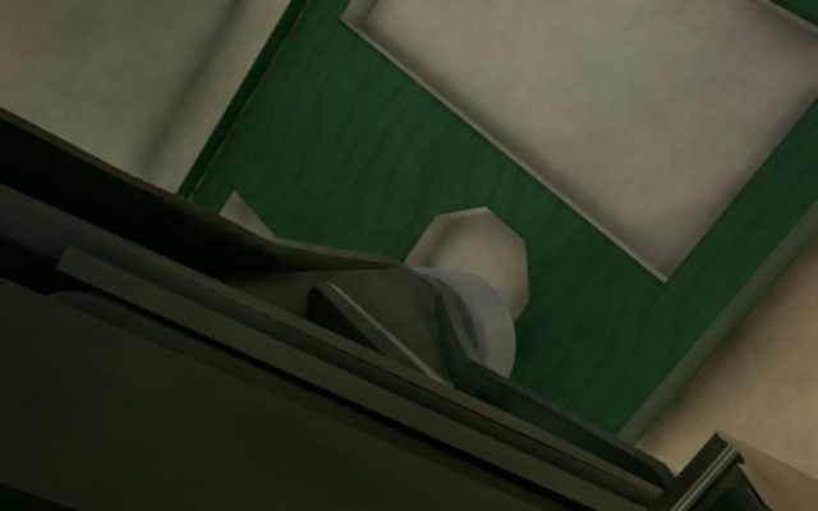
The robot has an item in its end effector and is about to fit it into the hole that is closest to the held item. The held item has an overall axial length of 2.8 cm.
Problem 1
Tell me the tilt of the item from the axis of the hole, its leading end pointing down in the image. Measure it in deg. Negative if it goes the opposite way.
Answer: -5
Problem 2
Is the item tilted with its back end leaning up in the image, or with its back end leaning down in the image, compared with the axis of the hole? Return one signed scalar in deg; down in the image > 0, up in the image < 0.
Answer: +5
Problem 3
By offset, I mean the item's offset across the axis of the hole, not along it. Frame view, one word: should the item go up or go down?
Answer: up
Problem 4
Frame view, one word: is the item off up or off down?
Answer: down
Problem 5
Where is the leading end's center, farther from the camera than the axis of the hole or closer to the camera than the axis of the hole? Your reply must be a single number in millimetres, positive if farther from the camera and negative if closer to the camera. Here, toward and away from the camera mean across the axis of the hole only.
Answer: -11.3
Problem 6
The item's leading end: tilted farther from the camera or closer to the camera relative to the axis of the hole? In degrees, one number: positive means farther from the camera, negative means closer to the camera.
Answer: +2
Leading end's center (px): (452, 341)
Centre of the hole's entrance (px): (461, 279)
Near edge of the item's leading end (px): (518, 351)
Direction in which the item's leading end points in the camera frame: [0.55, 0.04, 0.83]
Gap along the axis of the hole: 18.5 mm
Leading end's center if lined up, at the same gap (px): (410, 269)
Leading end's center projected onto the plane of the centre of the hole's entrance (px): (502, 344)
